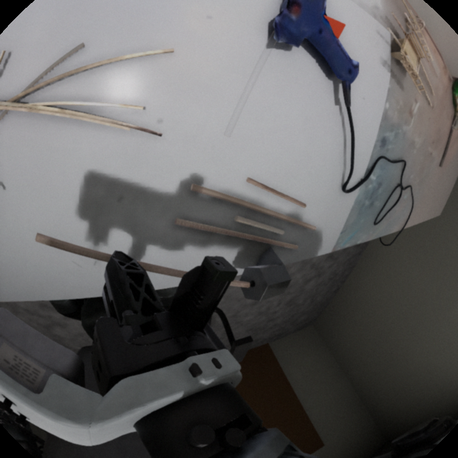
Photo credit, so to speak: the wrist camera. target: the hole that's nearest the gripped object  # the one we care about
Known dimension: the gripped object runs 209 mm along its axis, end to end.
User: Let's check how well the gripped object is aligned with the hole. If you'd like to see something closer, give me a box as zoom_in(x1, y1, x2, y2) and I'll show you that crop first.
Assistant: zoom_in(190, 240, 290, 340)
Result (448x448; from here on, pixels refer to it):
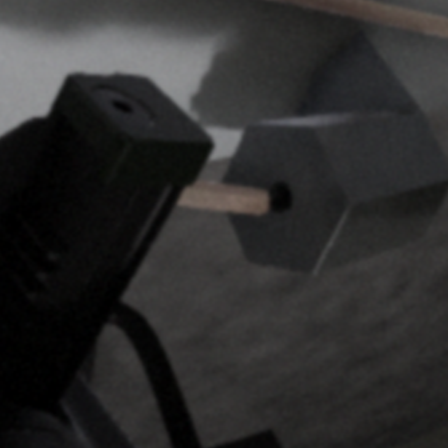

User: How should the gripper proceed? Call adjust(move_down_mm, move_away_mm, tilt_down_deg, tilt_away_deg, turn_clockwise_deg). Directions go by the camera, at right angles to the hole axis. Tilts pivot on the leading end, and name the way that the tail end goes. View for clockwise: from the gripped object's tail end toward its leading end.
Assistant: adjust(-0.2, -0.8, 13, -2, 0)

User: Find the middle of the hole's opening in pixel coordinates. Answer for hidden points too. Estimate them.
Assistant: [279, 197]

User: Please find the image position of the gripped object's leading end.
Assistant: [260, 202]

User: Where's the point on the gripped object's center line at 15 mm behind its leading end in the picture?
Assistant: [217, 196]

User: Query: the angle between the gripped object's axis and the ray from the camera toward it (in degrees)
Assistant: 45°

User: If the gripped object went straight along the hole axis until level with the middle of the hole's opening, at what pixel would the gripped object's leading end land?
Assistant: [277, 198]
